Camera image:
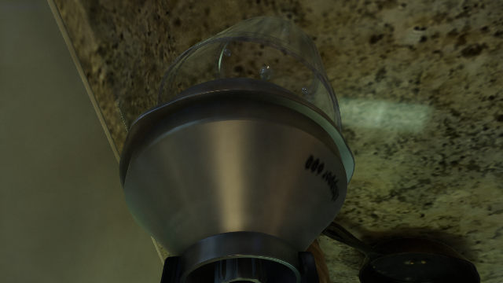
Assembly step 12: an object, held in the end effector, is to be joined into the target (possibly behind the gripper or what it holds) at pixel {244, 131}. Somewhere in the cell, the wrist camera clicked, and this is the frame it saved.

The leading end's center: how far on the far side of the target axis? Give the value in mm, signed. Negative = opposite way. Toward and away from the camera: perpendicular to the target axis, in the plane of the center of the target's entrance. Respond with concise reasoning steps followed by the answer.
Leading end at (237, 156), target at (244, 131)
Gap along the axis ≈ 19.9 mm
Pushed straight in, it lands at (243, 139)
Its miss has a component of 8.1 px away from the camera
Scale that way ≈ 1.03 px/mm
Offset = 8.1 / 1.03 = 7.9 mm
So: 7.9
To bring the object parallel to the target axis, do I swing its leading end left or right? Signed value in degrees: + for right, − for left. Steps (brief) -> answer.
Leading end at (237, 156)
50 mm back along its center line: (239, 218)
If it were straight, that would be at (215, 216)
The difference has a component of 22.5 px right
At about 1.8 px/mm, that's 22.5 / 1.8 = 12.5 mm
Its rear end leans asin(12.5 / 50) = 14° that way, so its leading end points left
So: 14
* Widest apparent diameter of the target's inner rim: 182 px
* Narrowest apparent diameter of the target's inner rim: 144 px
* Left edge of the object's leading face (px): (146, 140)
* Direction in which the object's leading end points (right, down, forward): [-0.06, -0.64, 0.76]
